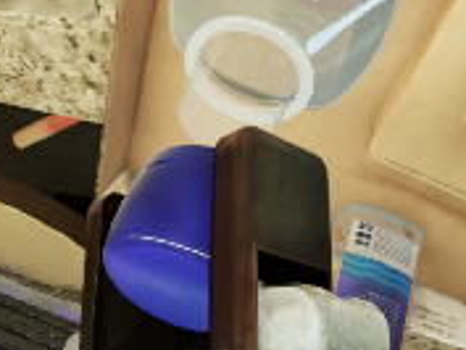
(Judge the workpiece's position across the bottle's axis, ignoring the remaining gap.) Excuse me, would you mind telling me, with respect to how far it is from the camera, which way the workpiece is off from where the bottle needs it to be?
Too near the camera
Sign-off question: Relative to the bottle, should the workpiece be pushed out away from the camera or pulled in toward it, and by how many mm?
Out away from the camera, 7 mm
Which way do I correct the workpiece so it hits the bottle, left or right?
left
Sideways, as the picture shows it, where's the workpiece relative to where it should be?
Too far right
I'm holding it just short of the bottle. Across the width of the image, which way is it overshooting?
To the right.
